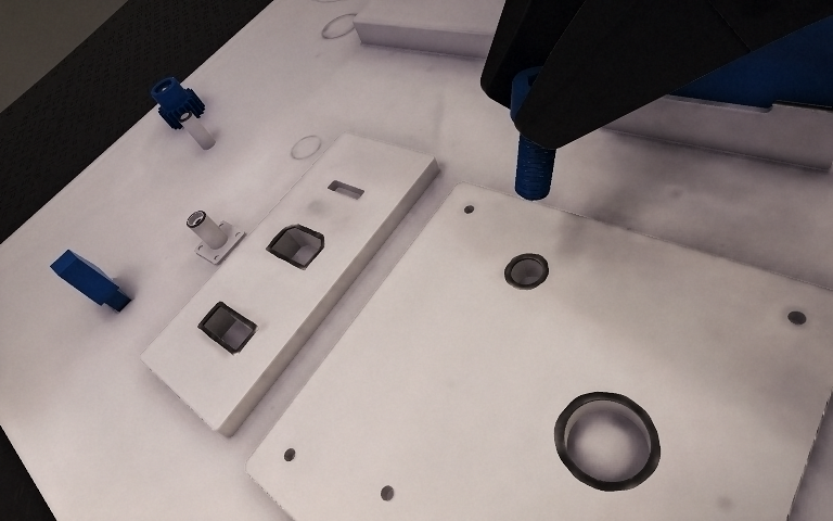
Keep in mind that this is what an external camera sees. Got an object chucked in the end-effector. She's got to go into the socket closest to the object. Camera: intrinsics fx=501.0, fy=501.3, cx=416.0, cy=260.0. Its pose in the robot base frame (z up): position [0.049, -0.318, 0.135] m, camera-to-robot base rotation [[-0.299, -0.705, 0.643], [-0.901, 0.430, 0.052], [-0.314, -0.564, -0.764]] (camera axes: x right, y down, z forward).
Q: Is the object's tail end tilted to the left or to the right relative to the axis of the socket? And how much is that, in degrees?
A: 14° right
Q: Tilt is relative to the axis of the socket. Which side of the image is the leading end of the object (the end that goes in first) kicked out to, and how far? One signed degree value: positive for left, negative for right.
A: 14°
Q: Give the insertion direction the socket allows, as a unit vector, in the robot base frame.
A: [0.00, 0.00, -1.00]
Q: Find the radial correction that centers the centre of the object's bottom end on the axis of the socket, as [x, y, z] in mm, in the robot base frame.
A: [0.0, 6.3, 0.0]
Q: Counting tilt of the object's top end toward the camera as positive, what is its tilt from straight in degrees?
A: -5°
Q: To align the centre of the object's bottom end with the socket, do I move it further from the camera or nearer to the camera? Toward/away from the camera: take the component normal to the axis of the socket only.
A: nearer
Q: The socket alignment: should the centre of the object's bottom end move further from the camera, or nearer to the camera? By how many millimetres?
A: 1.8 mm nearer
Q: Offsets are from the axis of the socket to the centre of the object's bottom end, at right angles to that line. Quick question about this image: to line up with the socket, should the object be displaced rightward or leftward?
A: It should be displaced leftward.
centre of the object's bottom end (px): (532, 189)
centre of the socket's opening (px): (526, 271)
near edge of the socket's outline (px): (529, 284)
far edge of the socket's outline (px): (523, 258)
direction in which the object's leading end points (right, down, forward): [0.08, 0.67, 0.74]
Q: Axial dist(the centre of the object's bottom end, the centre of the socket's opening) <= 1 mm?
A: no
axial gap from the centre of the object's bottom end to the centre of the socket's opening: 30.2 mm
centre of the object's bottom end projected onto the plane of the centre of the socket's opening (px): (546, 261)
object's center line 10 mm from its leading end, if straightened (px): (525, 159)
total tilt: 15°
